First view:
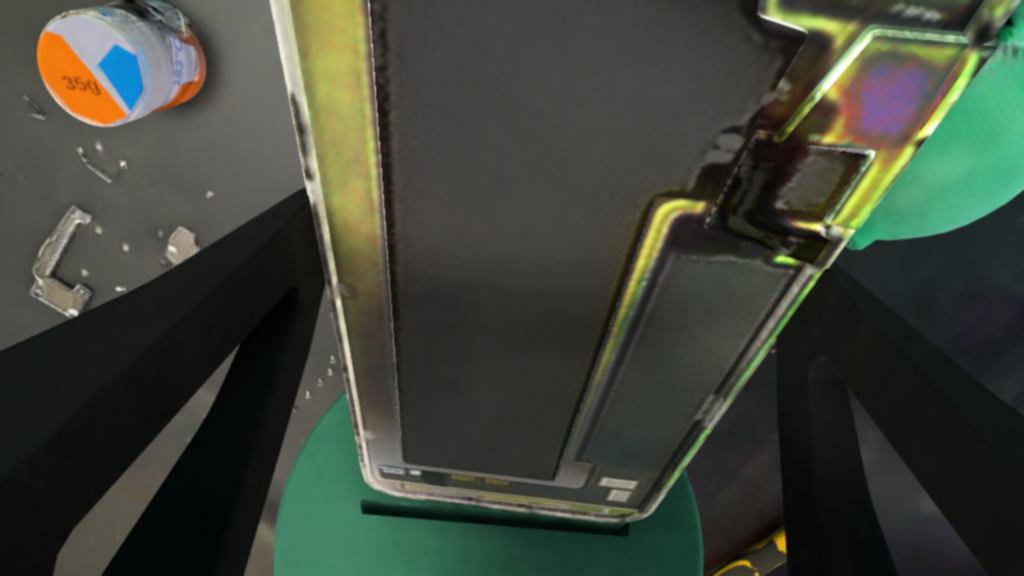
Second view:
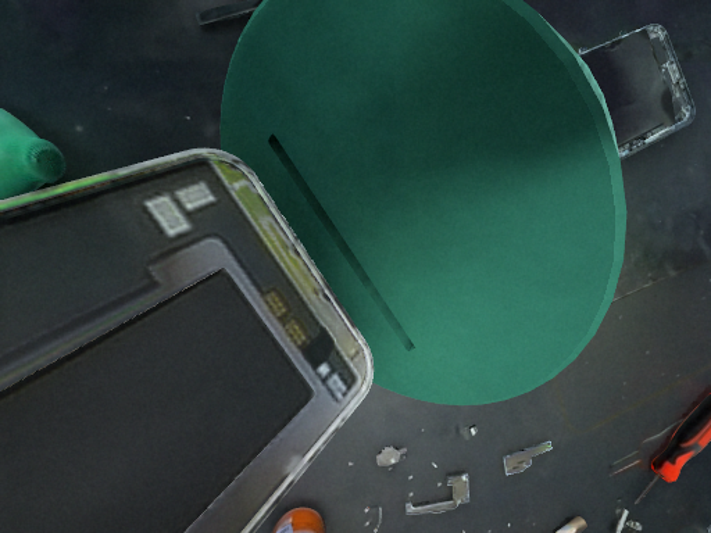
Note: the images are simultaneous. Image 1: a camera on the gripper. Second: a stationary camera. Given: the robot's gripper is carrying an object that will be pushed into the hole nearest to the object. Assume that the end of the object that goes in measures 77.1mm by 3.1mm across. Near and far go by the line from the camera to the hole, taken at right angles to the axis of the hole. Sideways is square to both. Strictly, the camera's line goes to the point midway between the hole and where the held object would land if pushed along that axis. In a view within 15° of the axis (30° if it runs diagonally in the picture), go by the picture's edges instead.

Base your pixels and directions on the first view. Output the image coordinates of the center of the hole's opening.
(496, 517)
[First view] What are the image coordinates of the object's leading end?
(502, 505)
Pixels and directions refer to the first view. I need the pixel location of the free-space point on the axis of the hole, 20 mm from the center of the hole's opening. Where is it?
(503, 499)
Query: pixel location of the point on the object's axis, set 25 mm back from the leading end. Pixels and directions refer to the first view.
(513, 467)
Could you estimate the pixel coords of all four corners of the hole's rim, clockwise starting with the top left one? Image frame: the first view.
(360, 498), (628, 521), (629, 536), (358, 513)
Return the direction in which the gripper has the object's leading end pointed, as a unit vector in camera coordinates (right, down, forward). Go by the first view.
[-0.12, 0.64, 0.76]
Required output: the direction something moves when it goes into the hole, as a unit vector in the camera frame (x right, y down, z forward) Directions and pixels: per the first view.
[-0.11, 0.54, 0.83]
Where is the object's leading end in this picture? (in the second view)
(315, 263)
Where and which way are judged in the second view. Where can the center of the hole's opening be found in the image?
(343, 247)
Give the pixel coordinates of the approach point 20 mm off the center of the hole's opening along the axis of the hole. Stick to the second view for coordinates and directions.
(294, 279)
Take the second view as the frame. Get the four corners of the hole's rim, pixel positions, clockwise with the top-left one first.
(272, 132), (417, 350), (407, 351), (267, 142)
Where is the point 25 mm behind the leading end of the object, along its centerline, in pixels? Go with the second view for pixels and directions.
(233, 316)
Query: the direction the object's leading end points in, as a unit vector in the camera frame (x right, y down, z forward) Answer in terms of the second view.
[0.66, -0.49, 0.57]
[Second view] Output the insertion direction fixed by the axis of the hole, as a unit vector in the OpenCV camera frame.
[0.60, -0.46, 0.66]
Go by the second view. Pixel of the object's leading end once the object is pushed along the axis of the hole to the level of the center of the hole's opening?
(341, 246)
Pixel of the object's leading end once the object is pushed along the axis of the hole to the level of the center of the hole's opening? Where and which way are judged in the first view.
(498, 516)
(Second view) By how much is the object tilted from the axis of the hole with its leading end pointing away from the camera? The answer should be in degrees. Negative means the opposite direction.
-7
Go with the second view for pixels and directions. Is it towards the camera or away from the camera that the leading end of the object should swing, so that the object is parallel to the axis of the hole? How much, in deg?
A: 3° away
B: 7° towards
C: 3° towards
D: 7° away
D
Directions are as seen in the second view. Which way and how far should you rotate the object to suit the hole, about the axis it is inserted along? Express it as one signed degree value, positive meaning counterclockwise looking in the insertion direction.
+2°
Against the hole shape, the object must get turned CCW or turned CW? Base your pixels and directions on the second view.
CCW
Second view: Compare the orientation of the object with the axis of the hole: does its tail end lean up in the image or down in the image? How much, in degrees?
0°
